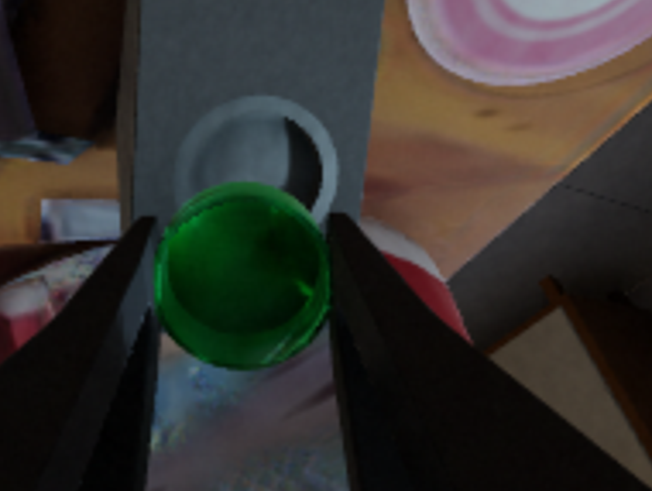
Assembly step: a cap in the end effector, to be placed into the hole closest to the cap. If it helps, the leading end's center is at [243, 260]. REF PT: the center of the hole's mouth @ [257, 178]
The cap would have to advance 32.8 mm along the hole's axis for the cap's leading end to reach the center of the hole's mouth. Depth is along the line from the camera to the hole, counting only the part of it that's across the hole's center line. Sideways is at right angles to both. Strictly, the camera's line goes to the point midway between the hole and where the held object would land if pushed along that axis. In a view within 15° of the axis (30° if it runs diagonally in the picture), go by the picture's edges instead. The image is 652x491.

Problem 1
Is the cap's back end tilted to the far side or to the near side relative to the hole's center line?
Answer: near side

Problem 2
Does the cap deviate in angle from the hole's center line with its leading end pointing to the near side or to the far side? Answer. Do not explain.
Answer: far side

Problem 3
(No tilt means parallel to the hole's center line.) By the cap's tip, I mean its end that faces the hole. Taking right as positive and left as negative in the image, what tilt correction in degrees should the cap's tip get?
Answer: -8°

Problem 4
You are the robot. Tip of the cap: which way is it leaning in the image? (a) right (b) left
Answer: a

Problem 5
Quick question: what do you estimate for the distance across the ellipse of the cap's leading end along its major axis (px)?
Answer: 166

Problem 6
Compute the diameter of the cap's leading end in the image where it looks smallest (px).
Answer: 158

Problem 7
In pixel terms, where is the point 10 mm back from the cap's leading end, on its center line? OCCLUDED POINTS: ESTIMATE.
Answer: [243, 283]

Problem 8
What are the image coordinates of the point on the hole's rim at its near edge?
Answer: [223, 121]

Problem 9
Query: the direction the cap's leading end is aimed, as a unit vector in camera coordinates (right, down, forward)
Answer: [0.00, -0.16, 0.99]

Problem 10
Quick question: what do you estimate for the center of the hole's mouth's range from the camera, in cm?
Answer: 14.7 cm

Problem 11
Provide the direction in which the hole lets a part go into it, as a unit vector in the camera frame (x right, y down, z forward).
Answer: [-0.18, -0.21, 0.96]

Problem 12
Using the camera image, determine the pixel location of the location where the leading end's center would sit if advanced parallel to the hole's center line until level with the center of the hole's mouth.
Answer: [215, 202]
